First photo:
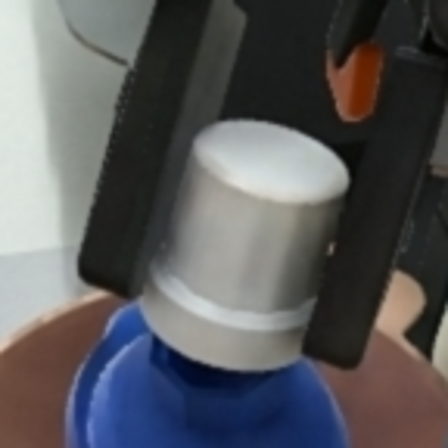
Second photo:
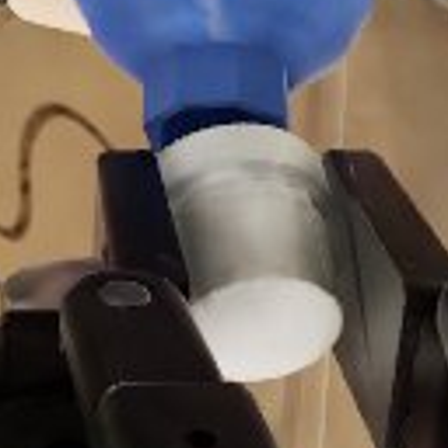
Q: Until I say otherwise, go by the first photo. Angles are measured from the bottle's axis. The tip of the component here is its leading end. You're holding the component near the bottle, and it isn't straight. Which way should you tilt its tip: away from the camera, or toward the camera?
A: away

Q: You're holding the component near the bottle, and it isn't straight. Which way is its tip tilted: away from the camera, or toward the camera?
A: toward

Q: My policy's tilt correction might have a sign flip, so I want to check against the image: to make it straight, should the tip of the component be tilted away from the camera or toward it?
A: The tip should be tilted away from the camera.

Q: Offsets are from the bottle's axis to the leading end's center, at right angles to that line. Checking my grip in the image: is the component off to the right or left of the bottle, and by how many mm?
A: Right, 1.5 mm

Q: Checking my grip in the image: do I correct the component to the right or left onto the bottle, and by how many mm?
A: Left, 1.5 mm

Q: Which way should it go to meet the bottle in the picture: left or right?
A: Left

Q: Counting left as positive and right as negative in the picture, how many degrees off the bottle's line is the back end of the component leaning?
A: -13°

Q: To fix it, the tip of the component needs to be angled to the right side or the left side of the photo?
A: It needs to be angled to the right side.

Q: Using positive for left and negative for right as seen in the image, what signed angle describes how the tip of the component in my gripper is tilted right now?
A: 13°
